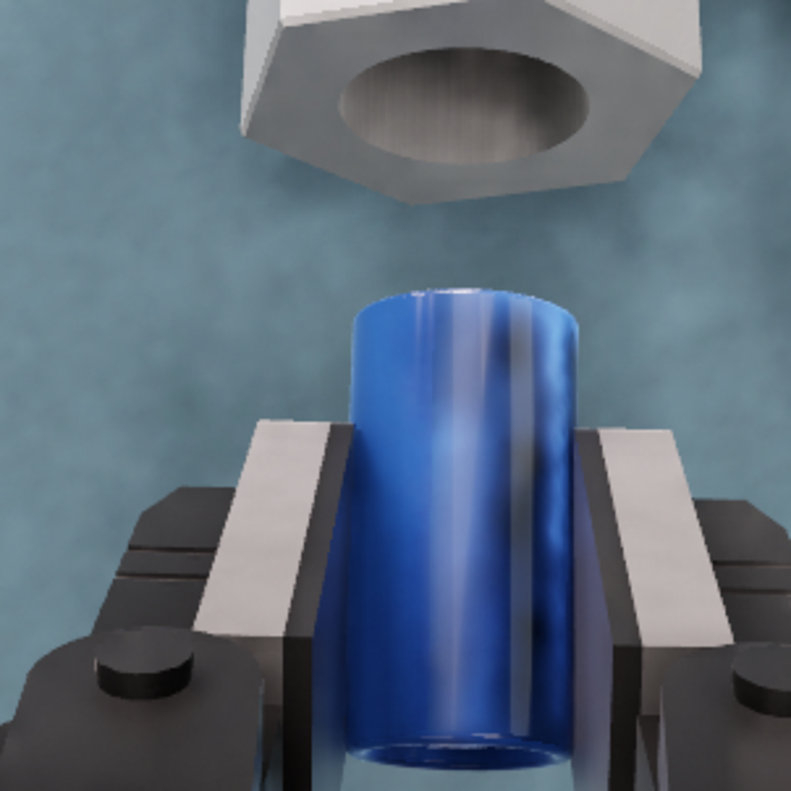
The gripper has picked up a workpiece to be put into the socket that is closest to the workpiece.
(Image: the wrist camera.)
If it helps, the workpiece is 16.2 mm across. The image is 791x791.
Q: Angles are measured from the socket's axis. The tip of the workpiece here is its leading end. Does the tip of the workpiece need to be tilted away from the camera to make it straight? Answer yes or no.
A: yes
